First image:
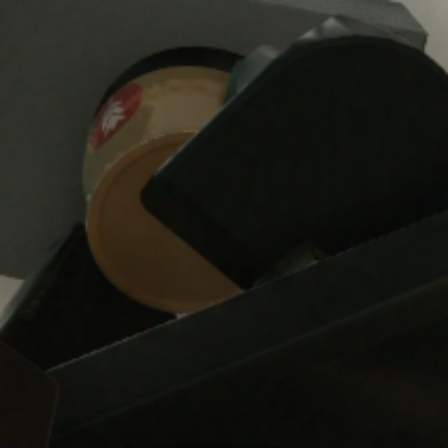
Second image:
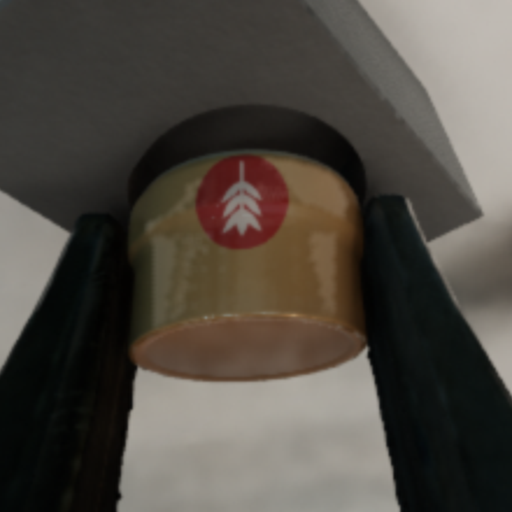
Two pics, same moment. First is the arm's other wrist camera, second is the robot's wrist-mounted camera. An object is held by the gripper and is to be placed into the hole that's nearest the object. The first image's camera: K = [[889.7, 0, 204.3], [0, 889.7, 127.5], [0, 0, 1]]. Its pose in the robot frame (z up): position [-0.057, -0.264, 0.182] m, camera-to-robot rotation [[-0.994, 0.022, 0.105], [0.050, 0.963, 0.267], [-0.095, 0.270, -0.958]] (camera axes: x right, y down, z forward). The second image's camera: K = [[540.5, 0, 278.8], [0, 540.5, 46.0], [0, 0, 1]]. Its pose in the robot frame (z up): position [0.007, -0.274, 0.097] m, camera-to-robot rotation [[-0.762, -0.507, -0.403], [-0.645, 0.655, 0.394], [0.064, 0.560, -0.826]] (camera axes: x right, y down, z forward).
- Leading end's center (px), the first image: (190, 161)
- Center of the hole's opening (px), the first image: (200, 160)
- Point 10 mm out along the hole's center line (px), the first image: (194, 179)
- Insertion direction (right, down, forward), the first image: [0.10, -0.27, 0.96]
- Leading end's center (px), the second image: (247, 208)
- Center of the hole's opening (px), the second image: (249, 196)
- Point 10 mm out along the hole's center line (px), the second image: (250, 247)
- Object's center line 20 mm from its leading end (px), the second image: (249, 343)
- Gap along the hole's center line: 3.8 mm
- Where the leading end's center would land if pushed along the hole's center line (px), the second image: (247, 190)
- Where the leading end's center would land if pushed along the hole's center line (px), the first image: (192, 154)
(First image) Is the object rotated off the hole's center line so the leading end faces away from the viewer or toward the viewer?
Toward
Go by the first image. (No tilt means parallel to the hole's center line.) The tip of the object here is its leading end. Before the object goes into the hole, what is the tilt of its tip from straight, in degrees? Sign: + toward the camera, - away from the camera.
+7°
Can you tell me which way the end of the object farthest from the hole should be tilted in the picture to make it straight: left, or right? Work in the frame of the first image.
Left
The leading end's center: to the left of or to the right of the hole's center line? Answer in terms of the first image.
Left
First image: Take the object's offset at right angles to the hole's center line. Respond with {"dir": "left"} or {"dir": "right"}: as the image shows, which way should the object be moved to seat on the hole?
{"dir": "right"}
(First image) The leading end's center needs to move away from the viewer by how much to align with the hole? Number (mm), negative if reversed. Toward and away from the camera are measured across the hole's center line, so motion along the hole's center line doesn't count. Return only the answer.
0.5
